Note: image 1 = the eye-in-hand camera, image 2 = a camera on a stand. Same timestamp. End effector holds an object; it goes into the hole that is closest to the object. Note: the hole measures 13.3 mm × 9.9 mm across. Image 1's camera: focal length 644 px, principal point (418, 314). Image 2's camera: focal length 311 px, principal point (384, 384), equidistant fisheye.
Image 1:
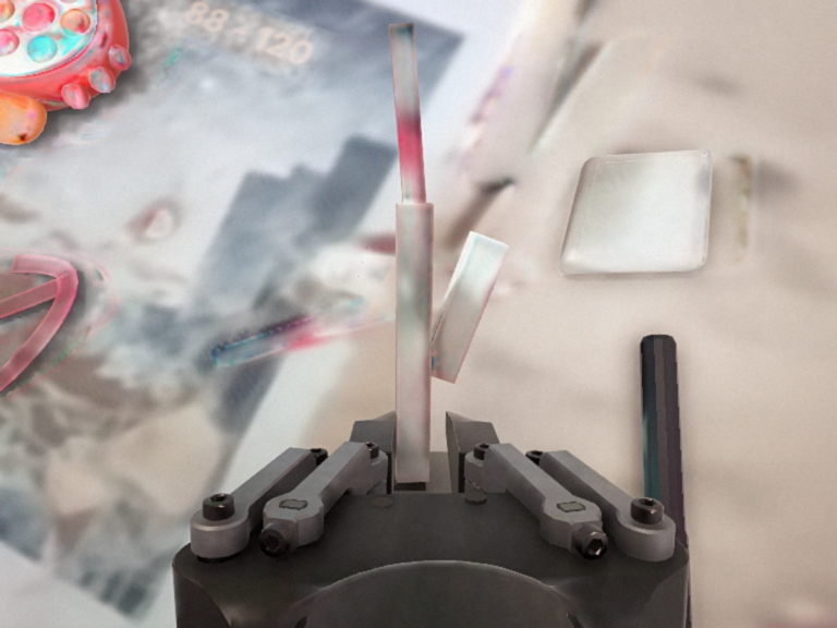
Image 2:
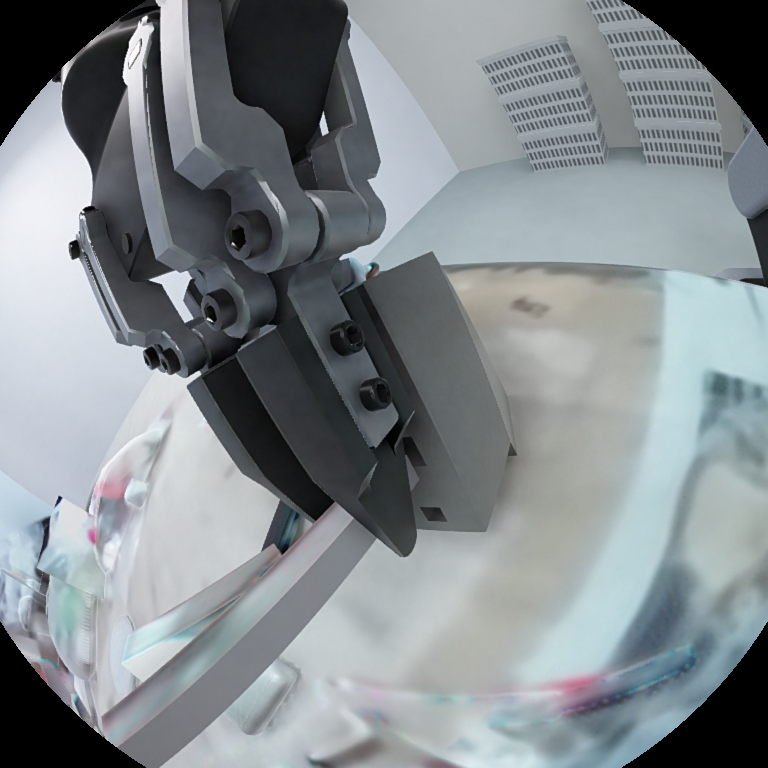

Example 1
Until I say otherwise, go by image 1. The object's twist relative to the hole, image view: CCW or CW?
CCW
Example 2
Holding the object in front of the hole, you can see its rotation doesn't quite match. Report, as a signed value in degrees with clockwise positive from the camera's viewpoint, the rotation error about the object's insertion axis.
-4 degrees
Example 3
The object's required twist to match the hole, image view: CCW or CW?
CW
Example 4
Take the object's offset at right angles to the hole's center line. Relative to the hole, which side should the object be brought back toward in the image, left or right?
Left
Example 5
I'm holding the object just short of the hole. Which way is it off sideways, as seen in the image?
Right.
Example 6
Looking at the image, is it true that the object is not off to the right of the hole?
No
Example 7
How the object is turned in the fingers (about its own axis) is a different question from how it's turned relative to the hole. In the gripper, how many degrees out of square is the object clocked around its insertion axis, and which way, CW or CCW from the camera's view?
5° CCW
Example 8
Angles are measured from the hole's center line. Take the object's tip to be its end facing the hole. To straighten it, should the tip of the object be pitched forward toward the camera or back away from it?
The tip should be pitched forward toward the camera.
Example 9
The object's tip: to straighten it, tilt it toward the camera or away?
Toward, by 7°.
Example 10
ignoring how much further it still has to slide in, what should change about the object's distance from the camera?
make it closer
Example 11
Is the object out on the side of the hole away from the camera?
Yes
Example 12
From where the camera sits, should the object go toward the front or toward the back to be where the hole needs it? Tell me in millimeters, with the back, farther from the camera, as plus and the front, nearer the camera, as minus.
-4 mm
